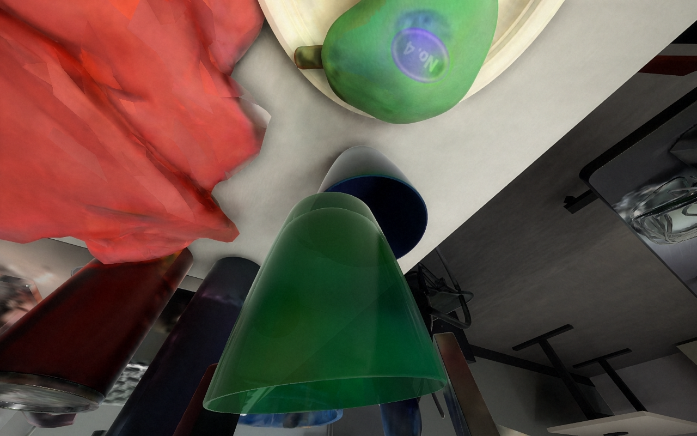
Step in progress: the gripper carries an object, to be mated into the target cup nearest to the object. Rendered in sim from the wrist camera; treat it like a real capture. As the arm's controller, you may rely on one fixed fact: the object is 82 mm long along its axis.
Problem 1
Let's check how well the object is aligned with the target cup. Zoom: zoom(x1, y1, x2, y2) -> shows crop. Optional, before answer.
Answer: zoom(110, 26, 520, 436)
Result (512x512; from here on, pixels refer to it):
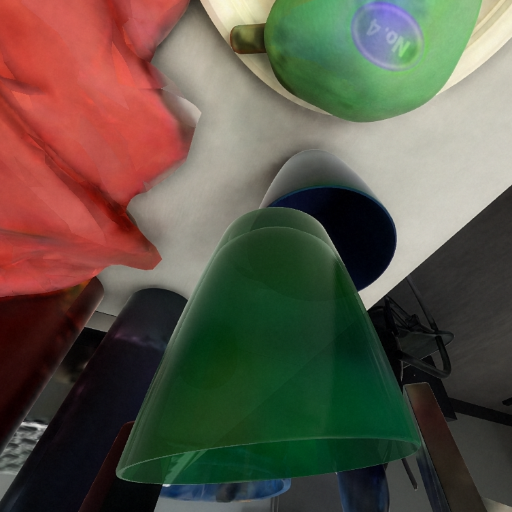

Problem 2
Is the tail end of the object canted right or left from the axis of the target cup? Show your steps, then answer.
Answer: Leading end at (276, 247)
50 mm back along its center line: (279, 350)
If it were straight, that would be at (269, 342)
The difference has a component of 8.4 px right
At about 2.88 px/mm, that's 8.4 / 2.88 = 2.9 mm
Its tail end leans asin(2.9 / 50) = 3° that way, so its leading end points left
=> right

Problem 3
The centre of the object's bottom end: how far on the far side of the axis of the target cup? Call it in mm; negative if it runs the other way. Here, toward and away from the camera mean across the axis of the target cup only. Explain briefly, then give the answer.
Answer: Leading end at (276, 247), target cup at (321, 252)
Gap along the axis ≈ 8.0 mm
Pushed straight in, it lands at (276, 236)
Its miss has a component of 16.7 px toward the camera
Scale that way ≈ 1.5 px/mm
Offset = 16.7 / 1.5 = 11.1 mm
=> -11.1

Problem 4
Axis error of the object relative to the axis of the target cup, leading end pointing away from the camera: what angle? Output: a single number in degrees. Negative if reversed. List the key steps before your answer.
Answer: Leading end at (276, 247)
50 mm back along its center line: (279, 350)
If it were straight, that would be at (269, 342)
The difference has a component of 9.7 px away from the camera
At about 1.58 px/mm, that's 9.7 / 1.58 = 6.1 mm
Its tail end leans asin(6.1 / 50) = 7° that way, so its leading end points toward the camera
=> -7
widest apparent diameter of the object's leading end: 107 px
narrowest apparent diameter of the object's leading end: 73 px
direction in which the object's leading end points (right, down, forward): [-0.08, -0.71, 0.70]
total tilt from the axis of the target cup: 8 degrees
